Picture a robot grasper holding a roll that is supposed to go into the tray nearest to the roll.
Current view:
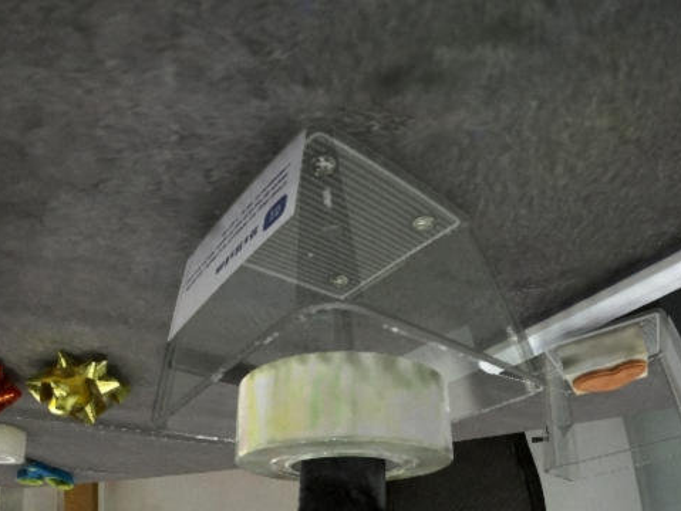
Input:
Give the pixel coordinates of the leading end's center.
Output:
(343, 393)
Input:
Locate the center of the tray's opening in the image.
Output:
(347, 408)
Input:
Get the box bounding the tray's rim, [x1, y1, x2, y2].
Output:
[153, 300, 546, 452]
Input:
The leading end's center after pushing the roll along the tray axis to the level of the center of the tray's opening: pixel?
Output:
(341, 373)
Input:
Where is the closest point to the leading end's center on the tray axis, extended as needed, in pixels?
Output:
(348, 425)
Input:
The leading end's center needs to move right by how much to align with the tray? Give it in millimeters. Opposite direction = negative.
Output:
0.6
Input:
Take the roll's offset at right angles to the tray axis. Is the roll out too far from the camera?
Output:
No
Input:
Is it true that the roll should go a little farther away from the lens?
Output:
Yes
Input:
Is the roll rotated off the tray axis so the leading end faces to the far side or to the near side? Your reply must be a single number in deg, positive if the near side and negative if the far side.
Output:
0
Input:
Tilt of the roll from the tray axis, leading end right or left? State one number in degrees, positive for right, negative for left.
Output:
4
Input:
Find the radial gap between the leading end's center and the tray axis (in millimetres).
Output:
30.2
